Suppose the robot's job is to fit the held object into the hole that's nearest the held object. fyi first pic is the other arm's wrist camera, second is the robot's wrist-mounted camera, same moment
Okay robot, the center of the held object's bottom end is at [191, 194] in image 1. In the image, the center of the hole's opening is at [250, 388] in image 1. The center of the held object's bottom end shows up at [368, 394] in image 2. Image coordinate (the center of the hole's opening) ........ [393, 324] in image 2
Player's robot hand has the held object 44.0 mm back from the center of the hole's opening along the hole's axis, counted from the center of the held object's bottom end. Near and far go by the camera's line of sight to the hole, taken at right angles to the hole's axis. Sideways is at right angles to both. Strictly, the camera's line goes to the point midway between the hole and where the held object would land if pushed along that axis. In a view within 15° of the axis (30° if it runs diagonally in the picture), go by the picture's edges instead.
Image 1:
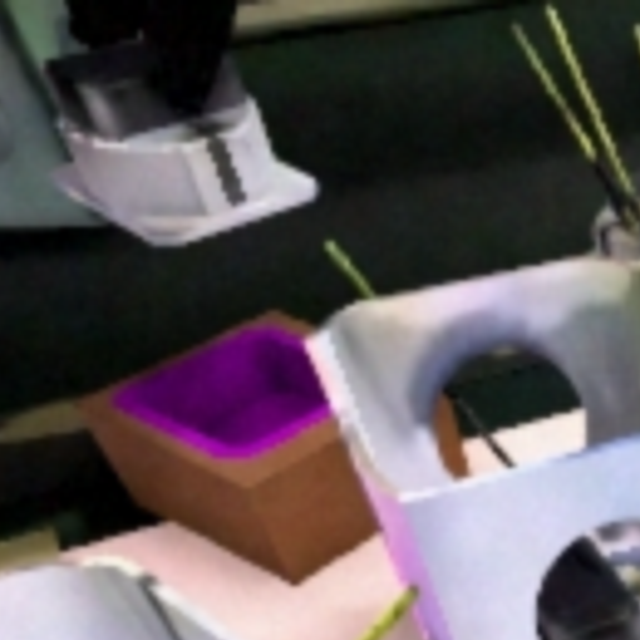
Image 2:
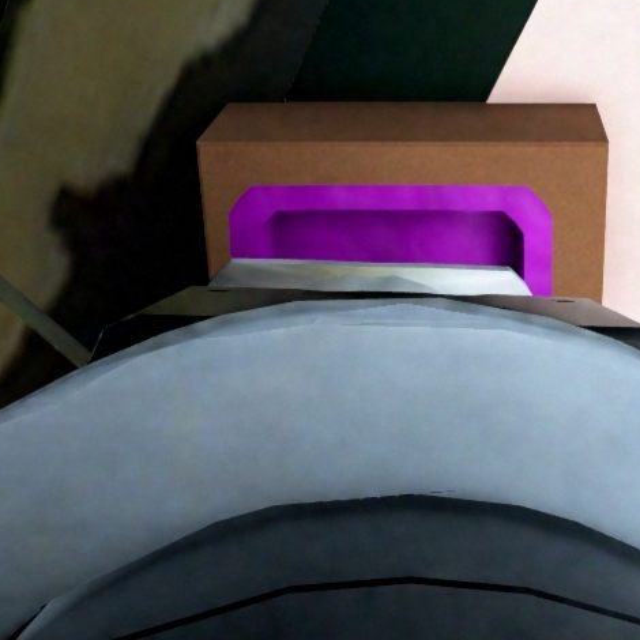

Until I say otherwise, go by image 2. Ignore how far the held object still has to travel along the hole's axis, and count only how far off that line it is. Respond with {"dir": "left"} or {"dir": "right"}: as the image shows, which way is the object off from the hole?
{"dir": "left"}
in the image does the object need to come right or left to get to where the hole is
right
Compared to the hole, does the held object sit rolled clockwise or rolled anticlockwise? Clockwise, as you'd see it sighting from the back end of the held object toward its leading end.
Clockwise
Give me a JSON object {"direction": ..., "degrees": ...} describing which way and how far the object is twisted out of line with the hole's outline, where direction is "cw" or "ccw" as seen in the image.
{"direction": "cw", "degrees": 4}
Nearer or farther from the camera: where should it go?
farther
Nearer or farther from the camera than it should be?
nearer
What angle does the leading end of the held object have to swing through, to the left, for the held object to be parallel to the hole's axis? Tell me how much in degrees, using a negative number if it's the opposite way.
-4
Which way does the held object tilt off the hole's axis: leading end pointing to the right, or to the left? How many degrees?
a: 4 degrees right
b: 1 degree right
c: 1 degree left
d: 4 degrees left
d
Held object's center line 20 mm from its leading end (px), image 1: [150, 91]
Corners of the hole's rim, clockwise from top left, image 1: [125, 397], [260, 332], [373, 380], [238, 452]
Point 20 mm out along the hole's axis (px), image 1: [214, 311]
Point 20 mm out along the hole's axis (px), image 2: [385, 371]
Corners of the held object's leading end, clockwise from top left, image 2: [205, 253], [535, 263], [514, 521], [212, 517]
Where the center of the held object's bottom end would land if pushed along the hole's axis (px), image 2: [390, 286]
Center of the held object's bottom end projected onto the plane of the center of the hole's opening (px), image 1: [271, 376]
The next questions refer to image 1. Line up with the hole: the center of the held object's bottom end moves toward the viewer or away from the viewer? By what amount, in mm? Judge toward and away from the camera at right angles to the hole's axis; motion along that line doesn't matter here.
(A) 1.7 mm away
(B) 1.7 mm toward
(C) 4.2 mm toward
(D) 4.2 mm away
C
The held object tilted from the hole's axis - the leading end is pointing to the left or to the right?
Left
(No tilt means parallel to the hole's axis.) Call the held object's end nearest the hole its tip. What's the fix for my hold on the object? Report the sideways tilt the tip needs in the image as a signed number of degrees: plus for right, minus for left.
3°
